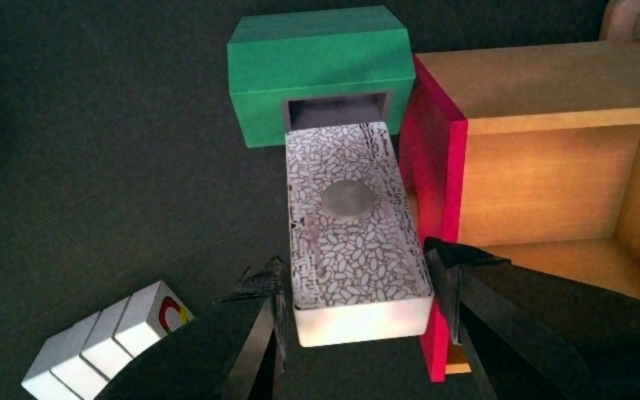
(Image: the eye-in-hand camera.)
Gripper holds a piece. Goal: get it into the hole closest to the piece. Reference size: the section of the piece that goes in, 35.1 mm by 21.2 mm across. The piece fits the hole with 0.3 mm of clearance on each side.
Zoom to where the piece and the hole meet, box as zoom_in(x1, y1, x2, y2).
zoom_in(190, 0, 560, 370)
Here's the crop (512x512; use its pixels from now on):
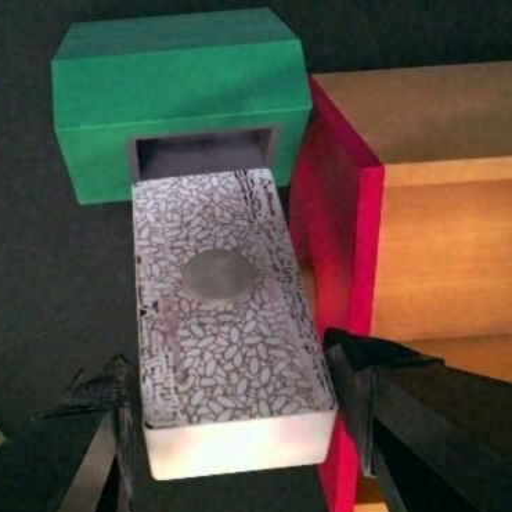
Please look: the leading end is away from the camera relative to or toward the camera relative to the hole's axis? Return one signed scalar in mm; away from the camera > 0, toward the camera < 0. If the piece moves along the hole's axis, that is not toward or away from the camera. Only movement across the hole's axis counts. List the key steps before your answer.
Leading end at (202, 204), hole at (202, 155)
Gap along the axis ≈ 16.5 mm
Pushed straight in, it lands at (195, 149)
Its miss has a component of 7.1 px toward the camera
Scale that way ≈ 1.85 px/mm
Offset = 7.1 / 1.85 = 3.8 mm
Answer: -3.8
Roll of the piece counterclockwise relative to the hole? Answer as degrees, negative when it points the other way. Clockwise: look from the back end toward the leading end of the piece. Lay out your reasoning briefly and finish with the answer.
Across its leading end, its midline runs from (136, 211) to (268, 197)
Matched to the hole, that would run from (135, 210) to (268, 198)
So it's rolled about 1° counterclockwise
Answer: 1
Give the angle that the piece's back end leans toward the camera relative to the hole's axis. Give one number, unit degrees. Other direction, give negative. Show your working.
If it were straight, the piece would be seen about 65° from end-on
It's seen about 43° from end-on
Its back end leans 65 - 43 = 22° toward the camera, so its leading end points away from the camera
Answer: 22
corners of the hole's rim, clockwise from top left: (135, 140), (272, 127), (263, 168), (140, 180)
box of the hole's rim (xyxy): [135, 127, 272, 180]
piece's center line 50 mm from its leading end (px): (228, 364)
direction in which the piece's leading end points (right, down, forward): [-0.09, -0.75, 0.65]
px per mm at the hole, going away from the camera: 1.8
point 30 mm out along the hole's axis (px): (215, 256)
